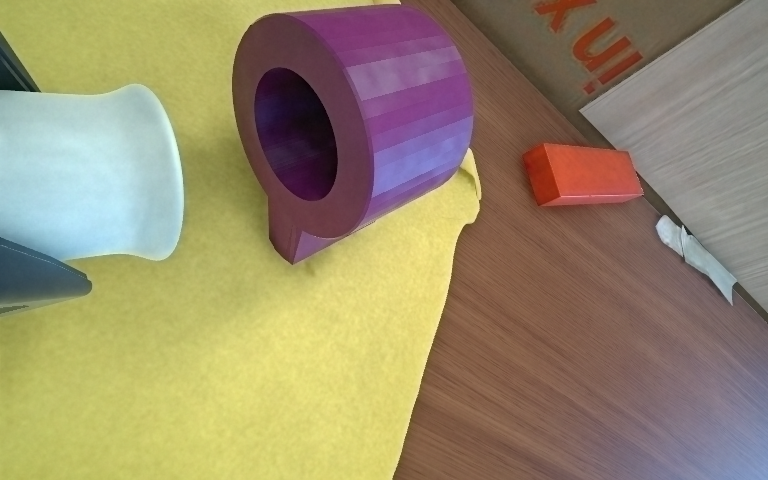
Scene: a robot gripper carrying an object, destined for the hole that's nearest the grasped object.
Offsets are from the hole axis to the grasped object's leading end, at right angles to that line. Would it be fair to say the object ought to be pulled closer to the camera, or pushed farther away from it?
pushed
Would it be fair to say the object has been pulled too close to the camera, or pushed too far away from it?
pulled
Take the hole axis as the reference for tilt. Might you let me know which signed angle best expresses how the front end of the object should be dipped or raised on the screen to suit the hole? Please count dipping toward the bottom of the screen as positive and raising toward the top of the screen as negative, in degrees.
-14°
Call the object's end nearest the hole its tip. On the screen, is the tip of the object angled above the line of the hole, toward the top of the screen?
No
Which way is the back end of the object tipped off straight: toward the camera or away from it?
The back end is tipped toward the camera.
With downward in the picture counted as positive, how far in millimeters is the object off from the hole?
-1 mm
